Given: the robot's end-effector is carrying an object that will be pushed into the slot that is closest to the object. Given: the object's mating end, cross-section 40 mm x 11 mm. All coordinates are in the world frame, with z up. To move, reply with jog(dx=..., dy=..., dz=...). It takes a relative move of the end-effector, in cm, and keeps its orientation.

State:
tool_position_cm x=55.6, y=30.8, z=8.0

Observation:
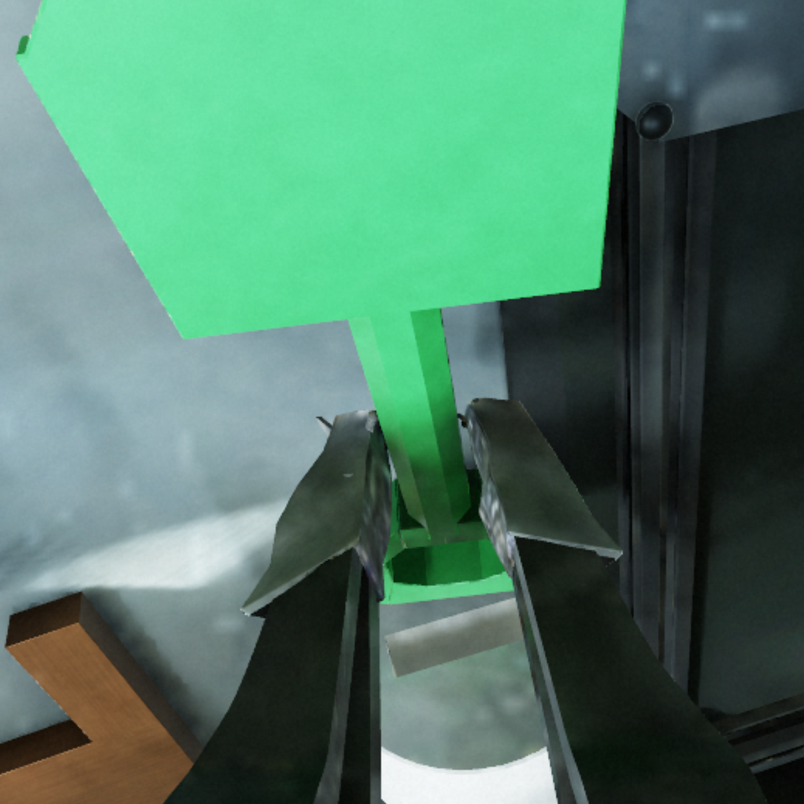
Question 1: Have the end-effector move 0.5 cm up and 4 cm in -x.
jog(dx=-4.0, dy=0.0, dz=0.5)
